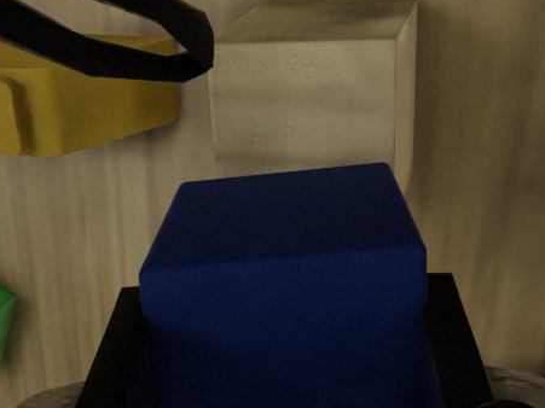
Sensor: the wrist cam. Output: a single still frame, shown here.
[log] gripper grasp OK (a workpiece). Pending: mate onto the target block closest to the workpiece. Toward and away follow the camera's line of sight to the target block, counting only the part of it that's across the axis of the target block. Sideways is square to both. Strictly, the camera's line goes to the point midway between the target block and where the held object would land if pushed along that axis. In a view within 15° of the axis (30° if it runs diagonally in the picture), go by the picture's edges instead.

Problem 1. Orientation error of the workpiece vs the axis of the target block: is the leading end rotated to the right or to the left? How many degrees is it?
Left, 8°
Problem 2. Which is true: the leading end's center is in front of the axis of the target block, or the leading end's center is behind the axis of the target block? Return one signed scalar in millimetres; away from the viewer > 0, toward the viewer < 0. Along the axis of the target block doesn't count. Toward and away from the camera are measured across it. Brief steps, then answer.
Leading end at [289, 269], target block at [300, 146]
Gap along the axis ≈ 36.8 mm
Pushed straight on, it lands at [320, 200]
Its miss has a component of 39.4 px away from the viewer
Scale that way ≈ 3.03 px/mm
Offset = 39.4 / 3.03 = 13.0 mm
So: 13.0
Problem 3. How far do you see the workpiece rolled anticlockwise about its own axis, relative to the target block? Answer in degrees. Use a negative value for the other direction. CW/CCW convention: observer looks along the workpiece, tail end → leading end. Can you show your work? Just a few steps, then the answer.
Across its leading end, its midline runs from [188, 274] to [393, 265]
Matched to the target block, that would run from [188, 269] to [393, 270]
So it's rolled about 3° anticlockwise
So: 3
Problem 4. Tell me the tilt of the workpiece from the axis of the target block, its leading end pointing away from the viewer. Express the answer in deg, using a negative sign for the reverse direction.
13
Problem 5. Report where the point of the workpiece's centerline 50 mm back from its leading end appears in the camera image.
[284, 388]
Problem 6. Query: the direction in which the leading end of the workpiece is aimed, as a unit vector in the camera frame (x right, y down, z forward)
[0.06, -0.24, 0.97]
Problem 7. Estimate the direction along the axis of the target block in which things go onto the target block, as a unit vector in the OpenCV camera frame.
[0.28, -0.37, 0.89]
